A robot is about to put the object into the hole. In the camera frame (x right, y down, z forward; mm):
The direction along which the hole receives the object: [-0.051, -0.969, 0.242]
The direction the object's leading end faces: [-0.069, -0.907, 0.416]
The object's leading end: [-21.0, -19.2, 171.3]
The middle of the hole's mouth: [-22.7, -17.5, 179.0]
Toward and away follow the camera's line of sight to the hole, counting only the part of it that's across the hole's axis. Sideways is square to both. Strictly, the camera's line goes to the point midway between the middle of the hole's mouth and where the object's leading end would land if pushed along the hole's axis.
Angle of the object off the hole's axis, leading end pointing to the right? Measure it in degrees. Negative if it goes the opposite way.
0
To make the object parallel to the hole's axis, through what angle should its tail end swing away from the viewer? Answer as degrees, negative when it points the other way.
11
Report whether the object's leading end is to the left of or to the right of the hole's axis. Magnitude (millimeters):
0.8 mm right
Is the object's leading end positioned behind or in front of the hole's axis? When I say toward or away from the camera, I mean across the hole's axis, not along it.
In front
